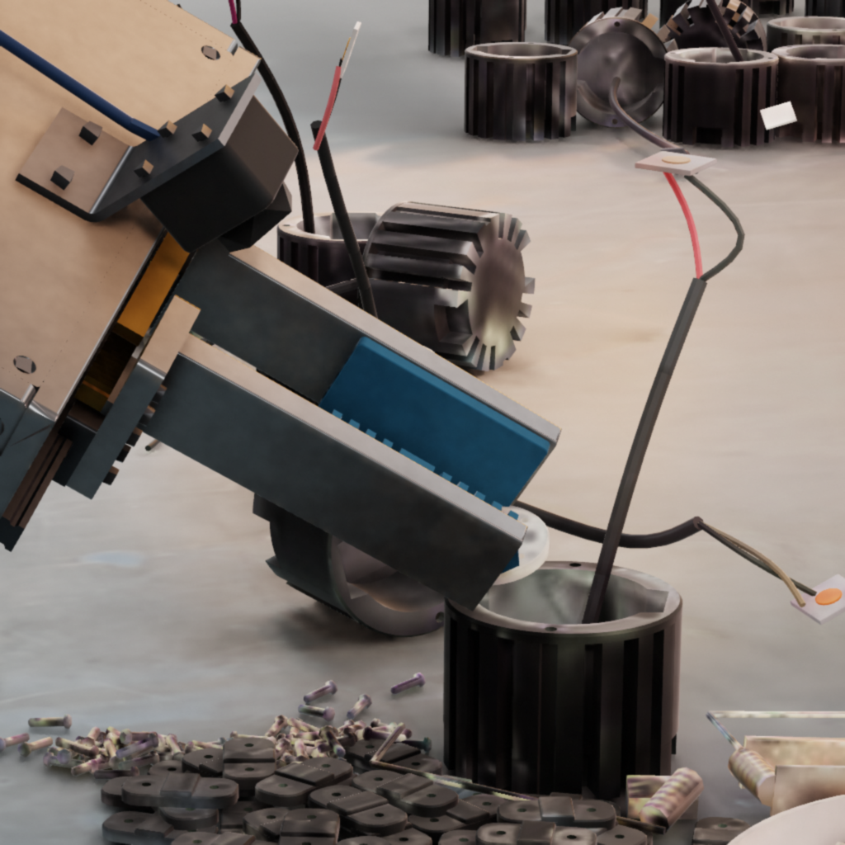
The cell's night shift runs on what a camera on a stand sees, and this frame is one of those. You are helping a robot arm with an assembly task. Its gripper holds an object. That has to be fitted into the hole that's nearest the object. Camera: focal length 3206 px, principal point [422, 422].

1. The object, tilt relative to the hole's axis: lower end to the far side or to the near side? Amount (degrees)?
Far side, 19 degrees
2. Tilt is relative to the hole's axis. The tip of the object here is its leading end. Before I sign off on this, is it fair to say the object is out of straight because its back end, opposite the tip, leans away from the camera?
No
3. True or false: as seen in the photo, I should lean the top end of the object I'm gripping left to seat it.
False
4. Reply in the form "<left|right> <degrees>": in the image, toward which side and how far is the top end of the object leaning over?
left 4
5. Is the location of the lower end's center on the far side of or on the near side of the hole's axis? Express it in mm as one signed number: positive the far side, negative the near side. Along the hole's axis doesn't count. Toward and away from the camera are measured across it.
2
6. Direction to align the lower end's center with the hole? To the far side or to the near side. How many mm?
Near side, 2 mm
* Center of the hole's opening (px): [563, 595]
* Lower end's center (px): [490, 548]
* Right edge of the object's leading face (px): [550, 546]
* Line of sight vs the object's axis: 53 degrees
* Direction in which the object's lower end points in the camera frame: [0.08, 0.82, 0.56]
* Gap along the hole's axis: 9 mm
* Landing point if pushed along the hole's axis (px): [489, 591]
